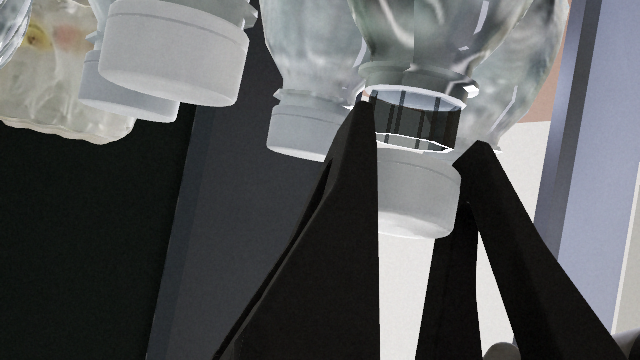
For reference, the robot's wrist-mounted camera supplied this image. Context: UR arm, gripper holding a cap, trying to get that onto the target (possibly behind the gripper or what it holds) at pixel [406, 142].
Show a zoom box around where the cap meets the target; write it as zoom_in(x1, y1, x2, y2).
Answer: zoom_in(320, 80, 500, 260)
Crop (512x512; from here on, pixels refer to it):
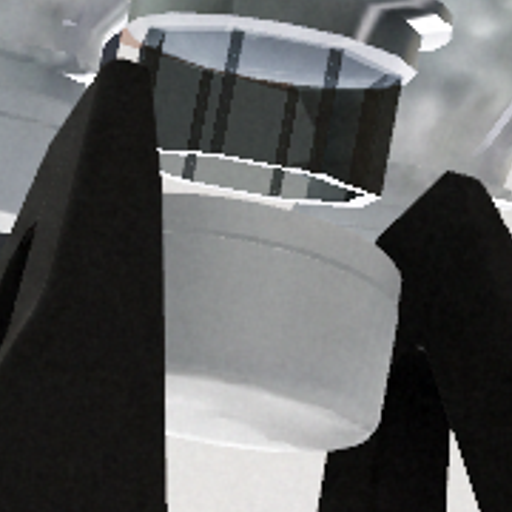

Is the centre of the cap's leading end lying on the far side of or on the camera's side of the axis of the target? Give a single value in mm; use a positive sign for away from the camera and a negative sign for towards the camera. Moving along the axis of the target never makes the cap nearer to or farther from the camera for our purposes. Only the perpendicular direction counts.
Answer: -1.6

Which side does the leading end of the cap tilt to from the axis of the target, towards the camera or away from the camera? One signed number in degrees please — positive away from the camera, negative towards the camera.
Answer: 12

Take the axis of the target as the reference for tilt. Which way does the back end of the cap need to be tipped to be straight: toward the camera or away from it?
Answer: The back end needs to be tipped away from the camera.
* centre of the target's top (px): (246, 178)
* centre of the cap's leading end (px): (234, 251)
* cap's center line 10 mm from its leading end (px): (213, 362)
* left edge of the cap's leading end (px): (70, 222)
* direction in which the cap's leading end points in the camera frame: [0.20, -0.94, 0.26]
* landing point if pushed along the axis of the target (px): (247, 176)
